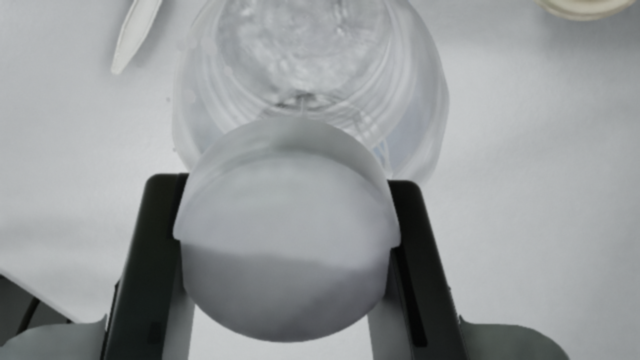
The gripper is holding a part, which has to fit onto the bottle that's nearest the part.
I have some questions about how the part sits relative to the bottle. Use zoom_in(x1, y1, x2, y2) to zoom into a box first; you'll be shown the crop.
zoom_in(160, 40, 480, 360)
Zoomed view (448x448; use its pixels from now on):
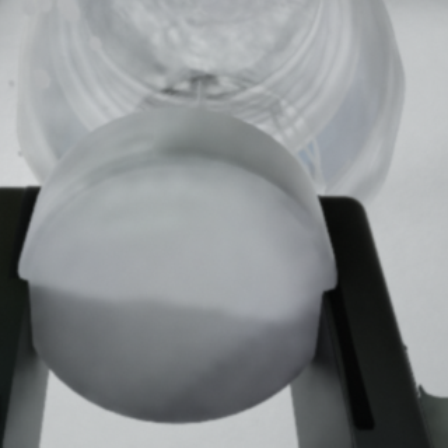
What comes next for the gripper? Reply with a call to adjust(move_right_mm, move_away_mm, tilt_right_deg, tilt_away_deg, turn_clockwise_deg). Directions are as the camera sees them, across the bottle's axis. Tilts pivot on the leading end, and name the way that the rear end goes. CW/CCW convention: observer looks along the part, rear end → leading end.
adjust(4.4, 0.1, 0, -7, 0)
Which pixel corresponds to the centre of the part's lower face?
[178, 237]
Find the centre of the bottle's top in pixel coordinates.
[219, 203]
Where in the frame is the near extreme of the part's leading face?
[173, 102]
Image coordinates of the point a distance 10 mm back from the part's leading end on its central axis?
[178, 290]
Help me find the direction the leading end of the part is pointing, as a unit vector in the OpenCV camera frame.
[-0.04, -0.45, 0.89]
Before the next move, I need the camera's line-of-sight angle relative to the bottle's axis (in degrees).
21
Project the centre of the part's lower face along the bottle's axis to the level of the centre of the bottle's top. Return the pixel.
[179, 203]
